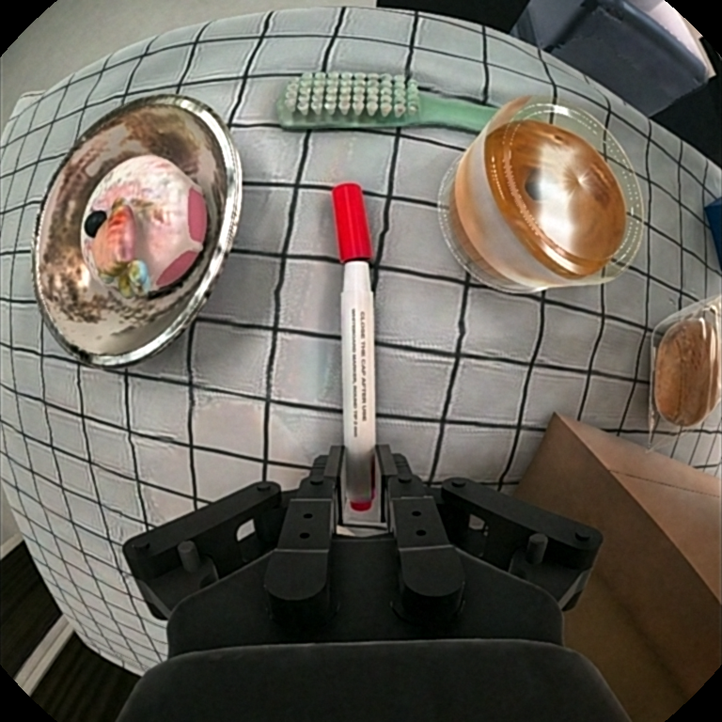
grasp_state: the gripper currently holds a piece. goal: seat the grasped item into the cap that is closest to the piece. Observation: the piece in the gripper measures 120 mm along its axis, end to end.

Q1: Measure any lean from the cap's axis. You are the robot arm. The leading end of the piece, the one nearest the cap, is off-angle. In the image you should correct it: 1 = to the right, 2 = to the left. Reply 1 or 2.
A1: 2

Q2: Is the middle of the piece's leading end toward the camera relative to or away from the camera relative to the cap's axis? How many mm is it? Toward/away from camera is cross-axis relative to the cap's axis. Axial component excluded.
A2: Unclear from this view: somewhere between 4.0 mm toward and 11.0 mm away. A closer look or another angle would help.

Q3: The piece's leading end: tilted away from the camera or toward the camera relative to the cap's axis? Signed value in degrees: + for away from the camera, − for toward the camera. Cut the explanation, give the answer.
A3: 7

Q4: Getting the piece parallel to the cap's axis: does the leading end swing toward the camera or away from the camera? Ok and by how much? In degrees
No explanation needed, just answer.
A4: toward, 7 degrees

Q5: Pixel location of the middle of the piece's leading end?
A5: [356, 263]

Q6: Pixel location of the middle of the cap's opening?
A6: [356, 260]

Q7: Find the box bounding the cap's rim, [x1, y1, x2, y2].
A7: [343, 257, 370, 262]

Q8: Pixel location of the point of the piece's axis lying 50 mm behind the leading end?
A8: [358, 370]

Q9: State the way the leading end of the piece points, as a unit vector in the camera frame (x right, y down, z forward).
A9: [-0.02, -1.00, -0.04]

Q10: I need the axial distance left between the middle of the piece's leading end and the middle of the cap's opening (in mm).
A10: 2.1 mm

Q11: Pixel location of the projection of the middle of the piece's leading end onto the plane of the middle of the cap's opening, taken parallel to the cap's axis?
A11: [356, 259]

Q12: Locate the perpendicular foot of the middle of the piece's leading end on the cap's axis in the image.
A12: [357, 264]

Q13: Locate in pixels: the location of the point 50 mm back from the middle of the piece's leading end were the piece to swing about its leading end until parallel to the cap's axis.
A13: [371, 367]
